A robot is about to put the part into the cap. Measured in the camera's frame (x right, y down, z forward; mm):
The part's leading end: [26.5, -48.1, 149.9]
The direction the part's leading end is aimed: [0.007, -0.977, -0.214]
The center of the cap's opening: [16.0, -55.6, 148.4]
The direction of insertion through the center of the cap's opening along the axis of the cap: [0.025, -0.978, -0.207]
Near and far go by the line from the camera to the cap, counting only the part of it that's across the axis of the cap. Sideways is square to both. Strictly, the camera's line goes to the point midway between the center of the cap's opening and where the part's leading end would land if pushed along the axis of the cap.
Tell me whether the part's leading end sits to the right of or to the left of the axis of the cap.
right
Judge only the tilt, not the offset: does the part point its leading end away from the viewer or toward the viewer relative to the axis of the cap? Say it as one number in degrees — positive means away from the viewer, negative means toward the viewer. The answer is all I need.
-1
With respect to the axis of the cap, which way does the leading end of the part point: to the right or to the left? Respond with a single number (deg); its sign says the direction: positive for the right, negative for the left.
-1
